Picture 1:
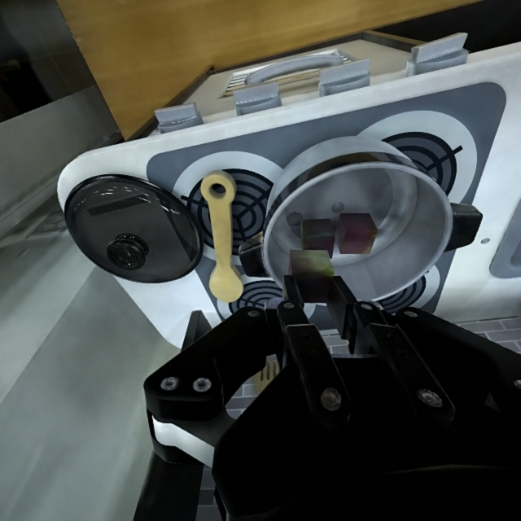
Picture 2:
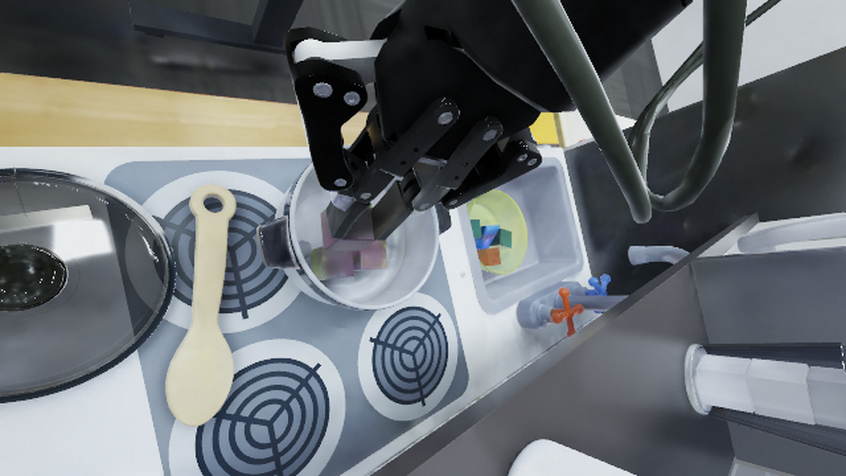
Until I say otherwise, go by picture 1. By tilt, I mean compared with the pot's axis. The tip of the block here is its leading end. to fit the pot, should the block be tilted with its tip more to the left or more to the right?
right

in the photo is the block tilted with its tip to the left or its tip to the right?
left

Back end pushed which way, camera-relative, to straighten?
Away from the camera.

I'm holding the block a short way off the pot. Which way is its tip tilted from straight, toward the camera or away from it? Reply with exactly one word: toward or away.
away

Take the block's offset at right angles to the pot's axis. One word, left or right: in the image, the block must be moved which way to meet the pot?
right

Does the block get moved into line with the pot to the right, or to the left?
right

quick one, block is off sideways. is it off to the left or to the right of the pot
to the left
